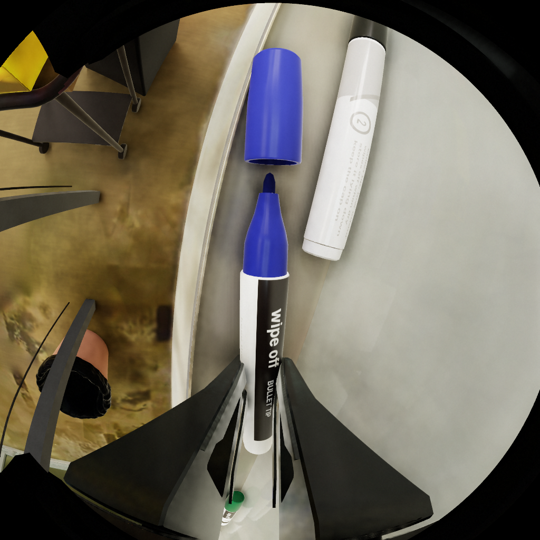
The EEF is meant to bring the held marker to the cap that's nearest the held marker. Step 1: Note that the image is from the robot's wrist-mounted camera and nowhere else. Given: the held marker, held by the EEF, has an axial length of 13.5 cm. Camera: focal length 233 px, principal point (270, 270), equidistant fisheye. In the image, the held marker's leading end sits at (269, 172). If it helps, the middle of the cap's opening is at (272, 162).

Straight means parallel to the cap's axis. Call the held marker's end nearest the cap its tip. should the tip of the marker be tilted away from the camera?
no
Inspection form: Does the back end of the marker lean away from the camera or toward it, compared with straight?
The back end leans 7° toward the camera.
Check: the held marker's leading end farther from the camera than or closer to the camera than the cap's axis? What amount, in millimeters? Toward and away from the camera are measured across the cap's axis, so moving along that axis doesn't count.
Can't tell exactly from this view: somewhere between 1.0 mm closer and 12.0 mm farther. I'd look again from closer, or from another side.
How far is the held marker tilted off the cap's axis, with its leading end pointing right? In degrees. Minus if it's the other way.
0
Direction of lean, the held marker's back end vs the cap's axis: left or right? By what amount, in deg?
0°
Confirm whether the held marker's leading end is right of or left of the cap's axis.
Left
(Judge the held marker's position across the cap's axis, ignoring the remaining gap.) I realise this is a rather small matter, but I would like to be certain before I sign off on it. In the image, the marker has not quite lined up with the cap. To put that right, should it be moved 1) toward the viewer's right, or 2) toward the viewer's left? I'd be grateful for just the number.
1
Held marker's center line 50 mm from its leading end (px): (263, 312)
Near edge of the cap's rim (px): (272, 159)
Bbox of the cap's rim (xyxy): [248, 159, 296, 164]
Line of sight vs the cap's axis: 84°
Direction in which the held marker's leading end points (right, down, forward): [0.05, -0.97, -0.23]
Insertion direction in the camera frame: [0.04, -0.94, -0.35]
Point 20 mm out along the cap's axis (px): (270, 223)
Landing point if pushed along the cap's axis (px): (270, 163)
